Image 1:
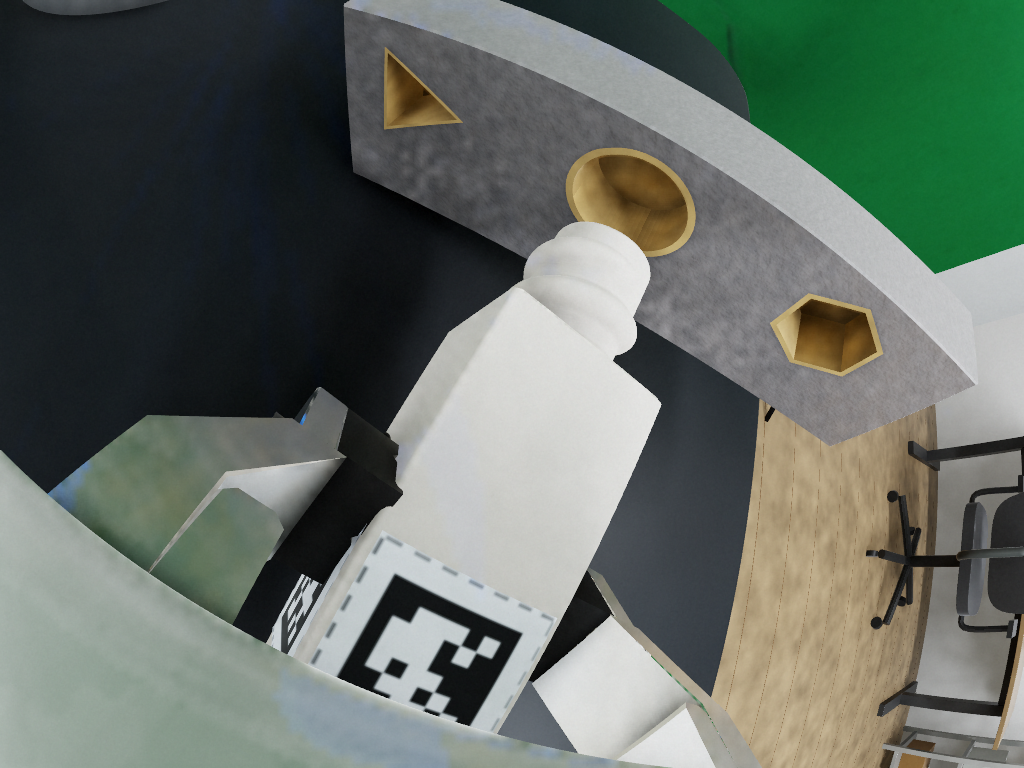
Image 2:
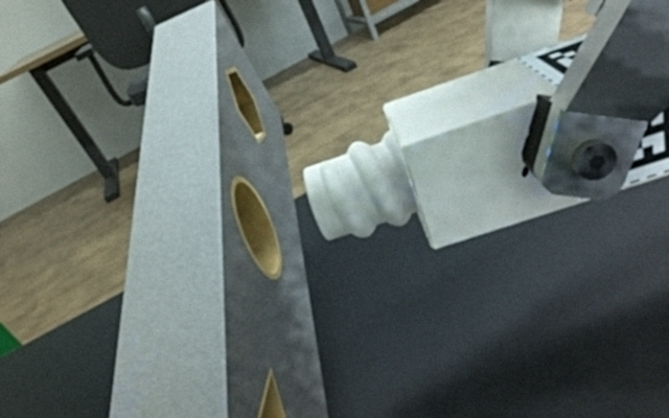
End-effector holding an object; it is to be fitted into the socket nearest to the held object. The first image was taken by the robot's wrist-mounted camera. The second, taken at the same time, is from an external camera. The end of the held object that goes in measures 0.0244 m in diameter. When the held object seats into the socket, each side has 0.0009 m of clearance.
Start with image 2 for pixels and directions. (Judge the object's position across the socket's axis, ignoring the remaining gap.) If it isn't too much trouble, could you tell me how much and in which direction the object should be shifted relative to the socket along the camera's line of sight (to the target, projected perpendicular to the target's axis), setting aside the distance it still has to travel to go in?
1 mm toward the camera
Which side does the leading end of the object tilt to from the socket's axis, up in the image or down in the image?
Up
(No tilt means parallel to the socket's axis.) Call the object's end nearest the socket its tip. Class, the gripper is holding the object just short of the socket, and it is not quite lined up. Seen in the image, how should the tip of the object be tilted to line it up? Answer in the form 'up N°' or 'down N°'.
down 3°
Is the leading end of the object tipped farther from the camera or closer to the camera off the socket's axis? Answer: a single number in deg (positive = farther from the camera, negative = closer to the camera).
-3
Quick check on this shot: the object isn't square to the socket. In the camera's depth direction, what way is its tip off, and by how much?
Toward the camera, 3°
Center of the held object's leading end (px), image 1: [602, 258]
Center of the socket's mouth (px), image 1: [628, 205]
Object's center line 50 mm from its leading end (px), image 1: [476, 491]
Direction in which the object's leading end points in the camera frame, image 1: [0.46, -0.82, 0.33]
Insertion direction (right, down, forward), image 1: [0.45, -0.80, 0.40]
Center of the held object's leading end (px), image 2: [315, 204]
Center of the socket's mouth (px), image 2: [257, 227]
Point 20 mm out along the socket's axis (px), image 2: [326, 200]
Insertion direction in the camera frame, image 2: [-0.92, 0.35, 0.16]
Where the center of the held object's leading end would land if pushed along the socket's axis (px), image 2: [258, 227]
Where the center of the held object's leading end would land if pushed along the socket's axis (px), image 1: [629, 207]
